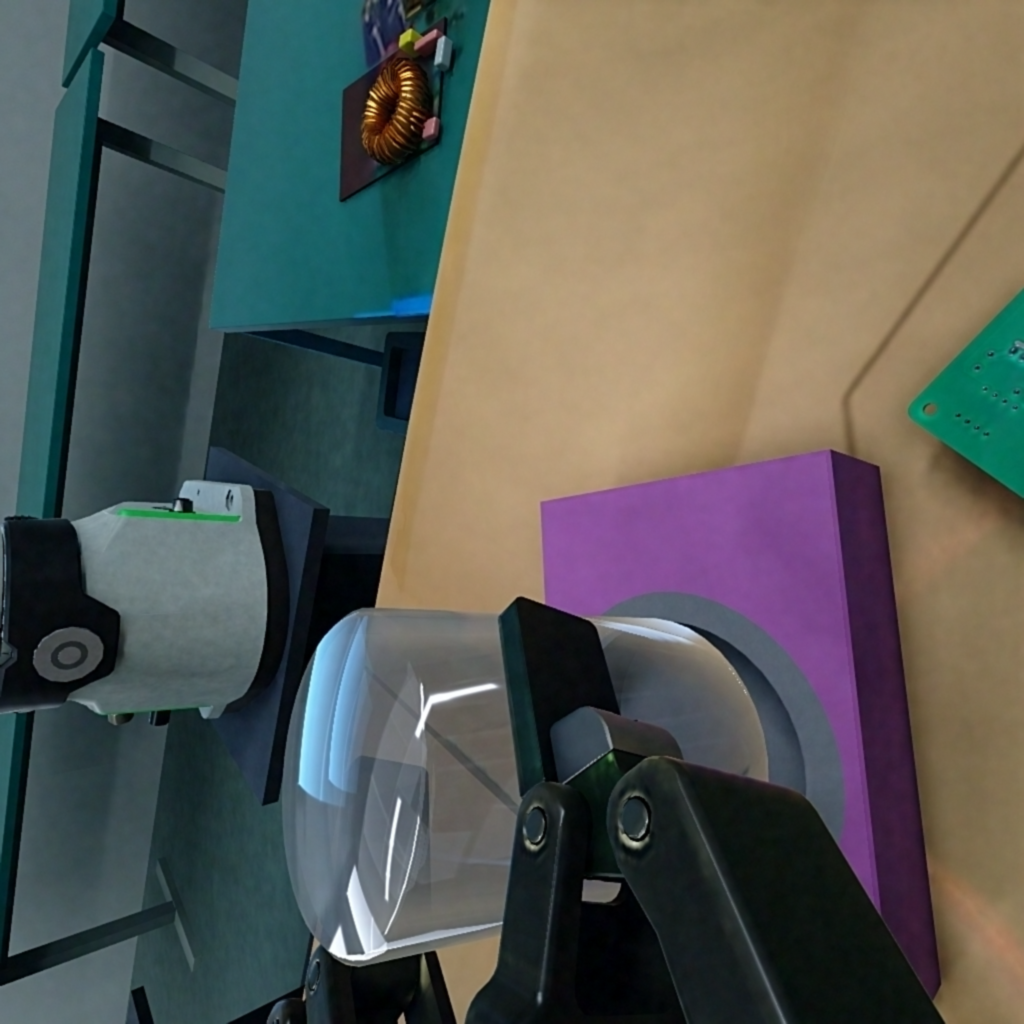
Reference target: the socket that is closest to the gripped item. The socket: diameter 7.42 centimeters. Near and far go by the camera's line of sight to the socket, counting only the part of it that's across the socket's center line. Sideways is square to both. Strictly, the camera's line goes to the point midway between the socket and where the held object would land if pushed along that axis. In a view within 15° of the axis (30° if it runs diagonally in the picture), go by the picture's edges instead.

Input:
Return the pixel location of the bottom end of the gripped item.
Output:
(648, 746)
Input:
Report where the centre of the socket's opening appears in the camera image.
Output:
(675, 749)
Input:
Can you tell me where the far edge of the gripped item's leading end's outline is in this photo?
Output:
(565, 779)
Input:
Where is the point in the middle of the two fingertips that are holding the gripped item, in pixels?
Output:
(456, 679)
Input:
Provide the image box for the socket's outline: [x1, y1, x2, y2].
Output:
[578, 621, 805, 889]
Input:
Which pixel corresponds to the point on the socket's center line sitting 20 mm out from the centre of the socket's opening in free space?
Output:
(635, 764)
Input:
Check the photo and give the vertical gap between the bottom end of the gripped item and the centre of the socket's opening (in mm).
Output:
11.7
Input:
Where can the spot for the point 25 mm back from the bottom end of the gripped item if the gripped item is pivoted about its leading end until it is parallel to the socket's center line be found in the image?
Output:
(593, 767)
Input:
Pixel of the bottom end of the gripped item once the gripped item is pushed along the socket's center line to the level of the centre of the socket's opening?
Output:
(671, 738)
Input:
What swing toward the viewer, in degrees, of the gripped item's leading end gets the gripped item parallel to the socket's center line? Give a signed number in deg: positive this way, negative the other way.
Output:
0
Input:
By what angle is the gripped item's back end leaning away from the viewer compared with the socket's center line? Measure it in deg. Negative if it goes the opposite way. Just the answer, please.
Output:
0
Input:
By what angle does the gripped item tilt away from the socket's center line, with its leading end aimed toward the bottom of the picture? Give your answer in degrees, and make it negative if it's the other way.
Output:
9
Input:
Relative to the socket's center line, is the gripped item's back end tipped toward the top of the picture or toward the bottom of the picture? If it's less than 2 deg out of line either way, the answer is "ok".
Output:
Up
